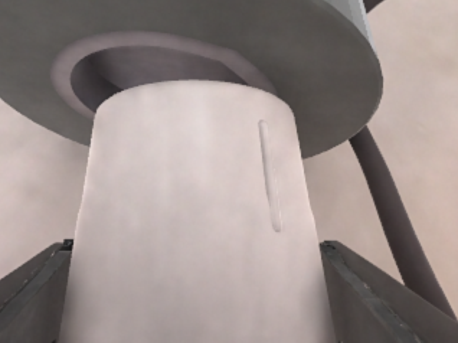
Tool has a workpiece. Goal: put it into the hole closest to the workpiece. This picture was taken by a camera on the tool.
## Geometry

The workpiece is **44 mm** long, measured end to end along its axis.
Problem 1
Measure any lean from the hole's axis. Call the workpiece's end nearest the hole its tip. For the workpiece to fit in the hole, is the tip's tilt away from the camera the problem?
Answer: No

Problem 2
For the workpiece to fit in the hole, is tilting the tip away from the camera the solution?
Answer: Yes
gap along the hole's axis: 5 mm
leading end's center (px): x=193, y=118
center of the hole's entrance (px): x=162, y=100
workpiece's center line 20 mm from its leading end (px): x=194, y=228

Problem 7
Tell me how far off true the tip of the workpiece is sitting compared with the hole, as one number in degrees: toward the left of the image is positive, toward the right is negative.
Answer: 7°

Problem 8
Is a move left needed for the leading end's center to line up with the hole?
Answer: yes

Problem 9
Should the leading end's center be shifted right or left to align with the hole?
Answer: left
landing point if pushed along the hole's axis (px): x=195, y=98

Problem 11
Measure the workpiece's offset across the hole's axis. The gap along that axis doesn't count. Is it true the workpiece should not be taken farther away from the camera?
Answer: No
